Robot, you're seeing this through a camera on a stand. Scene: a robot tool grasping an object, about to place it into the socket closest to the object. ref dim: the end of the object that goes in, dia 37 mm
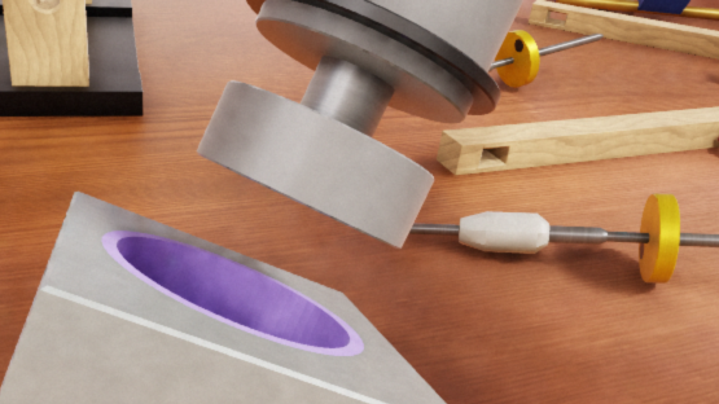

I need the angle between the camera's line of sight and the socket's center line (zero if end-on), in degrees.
78

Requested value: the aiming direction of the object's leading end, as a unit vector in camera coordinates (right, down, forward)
[-0.43, 0.90, 0.12]

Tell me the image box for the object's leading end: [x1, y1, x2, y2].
[195, 153, 400, 249]

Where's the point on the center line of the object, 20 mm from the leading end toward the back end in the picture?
(351, 89)

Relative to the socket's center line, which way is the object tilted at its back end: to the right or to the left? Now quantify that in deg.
2° right

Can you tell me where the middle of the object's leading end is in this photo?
(297, 201)

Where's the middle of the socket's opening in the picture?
(235, 288)

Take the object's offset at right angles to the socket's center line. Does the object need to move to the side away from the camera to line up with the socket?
Yes

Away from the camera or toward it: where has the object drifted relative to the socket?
Toward it

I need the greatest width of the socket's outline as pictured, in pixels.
252

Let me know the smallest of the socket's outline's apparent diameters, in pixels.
54

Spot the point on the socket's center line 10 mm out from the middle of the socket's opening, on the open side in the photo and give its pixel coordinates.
(258, 235)

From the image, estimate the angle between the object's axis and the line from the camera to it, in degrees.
90

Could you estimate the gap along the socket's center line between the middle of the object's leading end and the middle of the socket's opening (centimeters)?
1.81

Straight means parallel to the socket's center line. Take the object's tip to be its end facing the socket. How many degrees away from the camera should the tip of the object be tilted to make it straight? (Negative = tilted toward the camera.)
4°

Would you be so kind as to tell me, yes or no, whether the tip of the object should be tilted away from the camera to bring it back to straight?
Yes

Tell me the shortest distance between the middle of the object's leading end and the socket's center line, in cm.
0.41
